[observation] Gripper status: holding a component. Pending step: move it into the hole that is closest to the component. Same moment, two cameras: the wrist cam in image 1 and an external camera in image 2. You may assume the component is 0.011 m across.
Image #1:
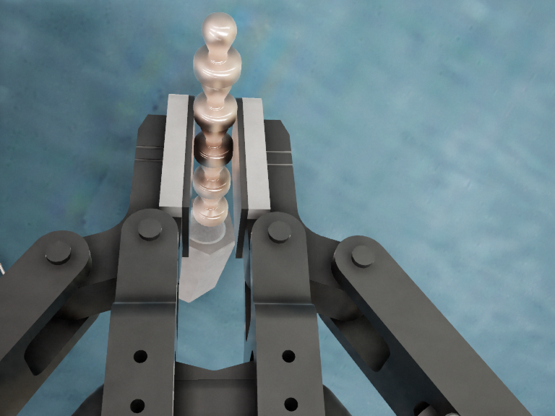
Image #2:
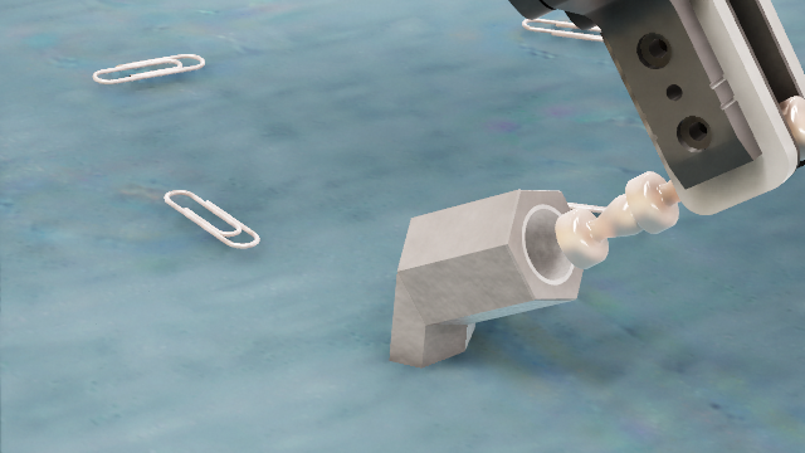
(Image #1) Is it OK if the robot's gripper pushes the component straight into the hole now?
Not yet. Tilt the component's back end 9.8 degrees right and 13.2 degrees farther from the camera, pivoting on its leading end. Then guide it straight in.
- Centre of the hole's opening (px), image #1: (202, 225)
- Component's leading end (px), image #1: (210, 212)
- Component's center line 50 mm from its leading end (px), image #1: (215, 111)
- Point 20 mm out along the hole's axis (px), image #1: (219, 184)
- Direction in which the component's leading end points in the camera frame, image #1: [-0.11, 0.52, 0.85]
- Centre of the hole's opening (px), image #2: (549, 244)
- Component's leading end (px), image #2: (571, 243)
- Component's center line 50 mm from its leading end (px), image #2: (796, 129)
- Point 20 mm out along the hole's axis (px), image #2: (631, 224)
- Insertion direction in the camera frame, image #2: [-0.72, 0.19, 0.66]
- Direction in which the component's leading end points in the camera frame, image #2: [-0.77, 0.41, 0.49]
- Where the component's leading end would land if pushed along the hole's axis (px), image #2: (547, 249)
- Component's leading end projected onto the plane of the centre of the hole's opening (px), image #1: (205, 223)
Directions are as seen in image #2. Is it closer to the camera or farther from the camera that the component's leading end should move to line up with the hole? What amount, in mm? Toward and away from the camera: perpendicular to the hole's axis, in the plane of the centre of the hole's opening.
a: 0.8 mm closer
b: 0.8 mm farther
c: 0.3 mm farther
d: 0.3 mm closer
b
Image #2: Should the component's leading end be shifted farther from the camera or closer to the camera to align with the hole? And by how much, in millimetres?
Farther, 0.8 mm
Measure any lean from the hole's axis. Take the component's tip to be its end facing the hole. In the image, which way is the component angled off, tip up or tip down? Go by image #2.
Tip down
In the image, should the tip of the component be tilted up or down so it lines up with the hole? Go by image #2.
up
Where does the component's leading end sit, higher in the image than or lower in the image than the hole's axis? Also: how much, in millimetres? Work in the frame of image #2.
Lower, 0.8 mm
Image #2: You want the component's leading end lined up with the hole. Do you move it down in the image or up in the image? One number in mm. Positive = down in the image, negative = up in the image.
-0.8
